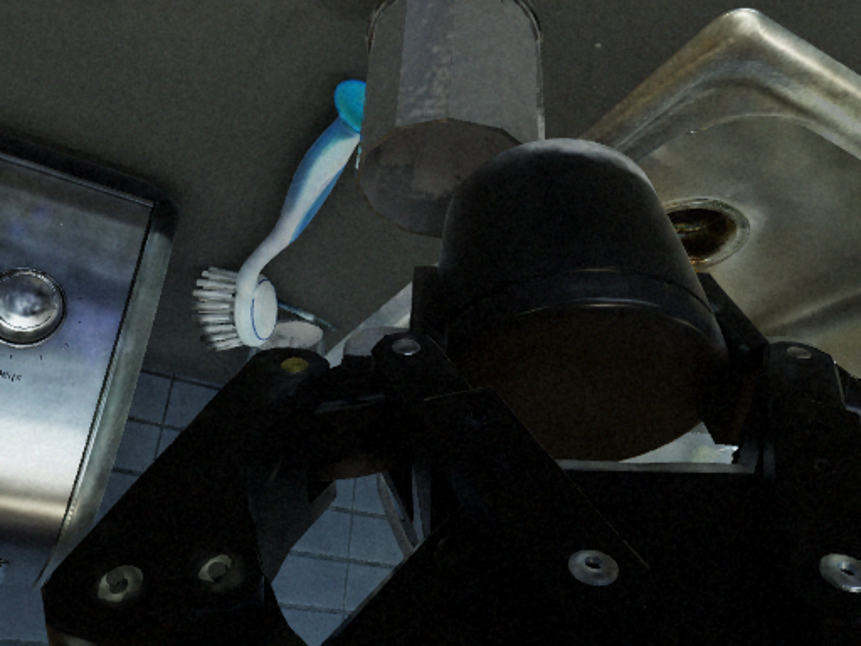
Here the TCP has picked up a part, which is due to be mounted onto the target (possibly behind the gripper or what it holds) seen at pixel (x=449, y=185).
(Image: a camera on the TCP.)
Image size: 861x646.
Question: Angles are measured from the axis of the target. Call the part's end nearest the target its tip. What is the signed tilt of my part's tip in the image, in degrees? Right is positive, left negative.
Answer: -3°
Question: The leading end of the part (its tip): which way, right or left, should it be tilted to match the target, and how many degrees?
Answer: Right, 3°
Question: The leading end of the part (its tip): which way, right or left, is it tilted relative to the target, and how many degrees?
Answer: Left, 3°
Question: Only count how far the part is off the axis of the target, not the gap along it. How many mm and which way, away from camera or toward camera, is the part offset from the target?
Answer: 4 mm toward the camera.
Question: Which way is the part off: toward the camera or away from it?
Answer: Toward the camera, 4 mm.
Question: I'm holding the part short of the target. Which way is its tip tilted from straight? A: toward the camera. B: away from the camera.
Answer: B
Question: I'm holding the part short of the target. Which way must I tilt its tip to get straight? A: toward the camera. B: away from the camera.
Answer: A
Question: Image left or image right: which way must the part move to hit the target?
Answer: Image left
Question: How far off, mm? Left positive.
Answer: -25 mm
